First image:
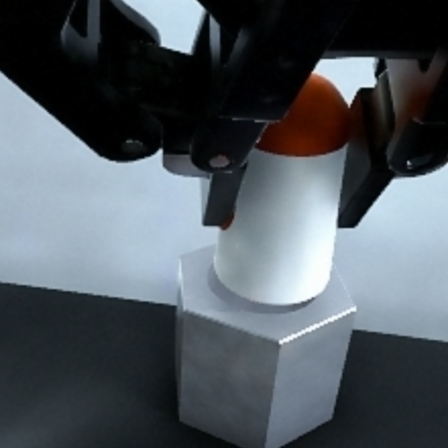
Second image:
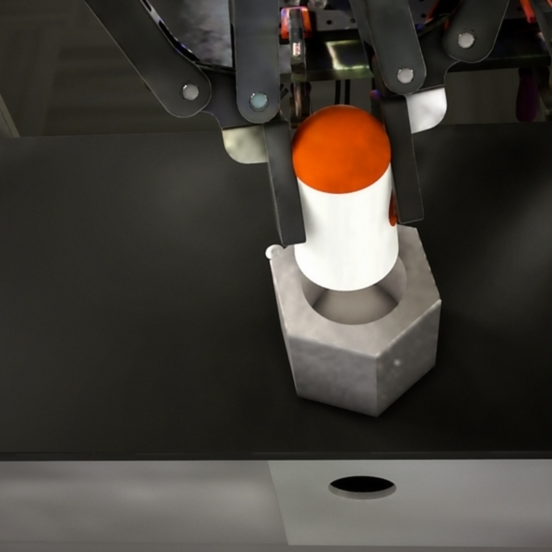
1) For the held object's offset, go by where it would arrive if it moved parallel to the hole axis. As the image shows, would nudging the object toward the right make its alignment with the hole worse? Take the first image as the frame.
Yes

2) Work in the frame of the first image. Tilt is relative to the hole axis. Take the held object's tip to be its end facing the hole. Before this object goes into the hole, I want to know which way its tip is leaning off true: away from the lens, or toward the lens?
Away from the lens

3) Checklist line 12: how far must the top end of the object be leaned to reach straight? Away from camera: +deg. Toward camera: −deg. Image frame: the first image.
4.2°

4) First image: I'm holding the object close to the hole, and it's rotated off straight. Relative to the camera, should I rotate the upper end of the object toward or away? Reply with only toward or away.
away

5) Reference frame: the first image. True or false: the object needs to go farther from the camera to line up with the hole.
True
